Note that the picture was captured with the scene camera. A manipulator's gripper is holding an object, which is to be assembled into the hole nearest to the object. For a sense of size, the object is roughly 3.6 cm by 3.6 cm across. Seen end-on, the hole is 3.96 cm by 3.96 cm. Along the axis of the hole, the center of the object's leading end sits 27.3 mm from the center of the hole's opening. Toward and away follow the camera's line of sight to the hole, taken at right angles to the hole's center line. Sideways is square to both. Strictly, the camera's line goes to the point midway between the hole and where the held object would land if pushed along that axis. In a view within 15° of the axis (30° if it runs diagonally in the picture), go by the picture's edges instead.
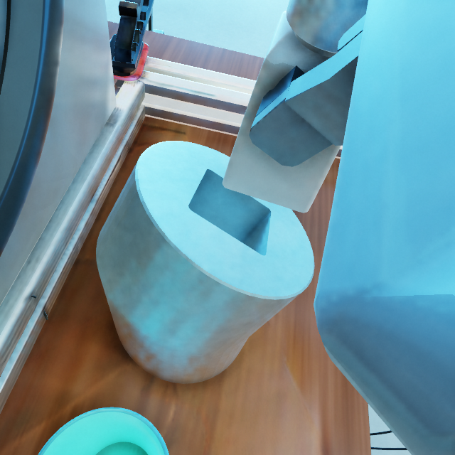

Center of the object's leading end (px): (273, 168)
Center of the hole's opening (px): (234, 209)
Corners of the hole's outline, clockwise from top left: (207, 167), (271, 210), (265, 257), (187, 207)
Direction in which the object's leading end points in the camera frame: [-0.15, 0.49, 0.86]
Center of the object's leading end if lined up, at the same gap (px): (269, 165)
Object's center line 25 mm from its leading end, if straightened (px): (312, 120)
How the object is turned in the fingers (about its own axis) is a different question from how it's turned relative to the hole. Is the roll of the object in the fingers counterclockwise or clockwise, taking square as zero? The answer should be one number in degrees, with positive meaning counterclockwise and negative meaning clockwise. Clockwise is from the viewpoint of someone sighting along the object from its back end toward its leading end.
1
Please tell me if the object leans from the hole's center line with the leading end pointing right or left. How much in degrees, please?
12° right
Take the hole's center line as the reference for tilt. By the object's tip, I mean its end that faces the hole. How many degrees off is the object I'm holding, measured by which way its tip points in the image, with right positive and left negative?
12°
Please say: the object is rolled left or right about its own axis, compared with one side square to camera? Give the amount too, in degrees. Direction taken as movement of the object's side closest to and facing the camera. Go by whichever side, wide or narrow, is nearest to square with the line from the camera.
5° right
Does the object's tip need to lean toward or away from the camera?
It needs to lean toward the camera.
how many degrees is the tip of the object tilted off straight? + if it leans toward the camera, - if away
-28°
